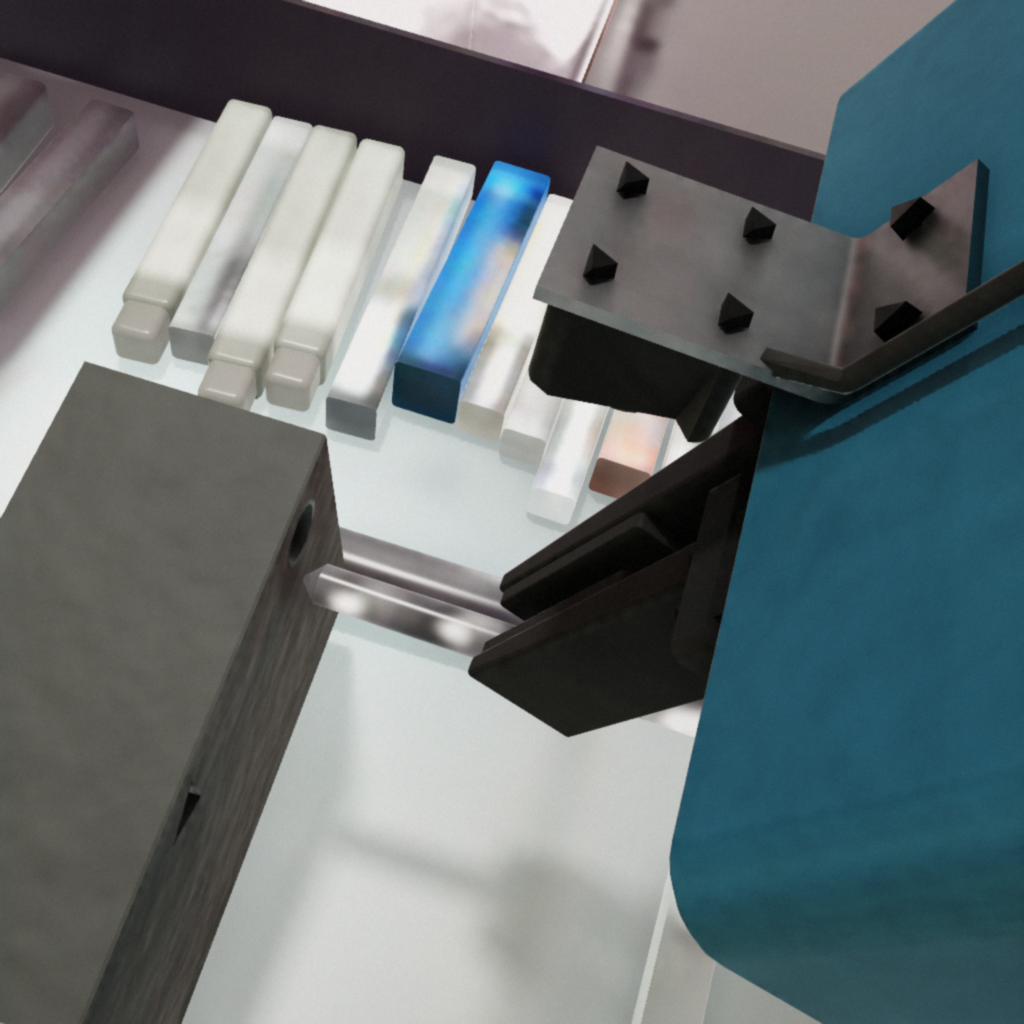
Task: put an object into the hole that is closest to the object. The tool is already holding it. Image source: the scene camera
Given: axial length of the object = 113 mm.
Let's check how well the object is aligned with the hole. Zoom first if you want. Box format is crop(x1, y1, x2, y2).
crop(250, 460, 470, 680)
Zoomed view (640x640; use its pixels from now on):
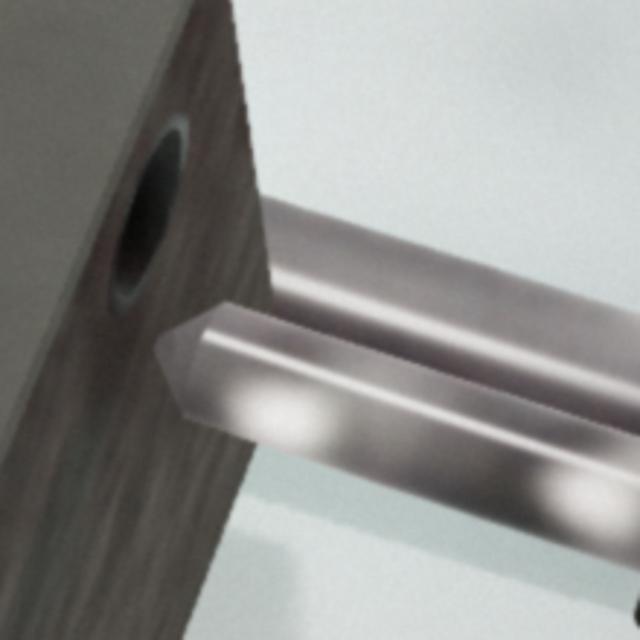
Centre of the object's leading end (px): (156, 343)
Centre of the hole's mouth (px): (149, 213)
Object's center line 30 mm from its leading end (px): (594, 490)
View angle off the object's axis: 78°
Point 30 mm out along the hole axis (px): (601, 353)
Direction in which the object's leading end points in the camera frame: [-0.95, -0.31, 0.06]
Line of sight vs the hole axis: 78°
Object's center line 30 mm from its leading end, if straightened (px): (598, 480)
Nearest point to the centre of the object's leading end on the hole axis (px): (176, 222)
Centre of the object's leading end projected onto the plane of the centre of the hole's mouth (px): (129, 335)
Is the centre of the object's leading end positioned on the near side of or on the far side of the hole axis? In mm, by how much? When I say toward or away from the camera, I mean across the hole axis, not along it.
Far side, 5.8 mm
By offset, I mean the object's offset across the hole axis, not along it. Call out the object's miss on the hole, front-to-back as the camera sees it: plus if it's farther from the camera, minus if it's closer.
+5.8 mm
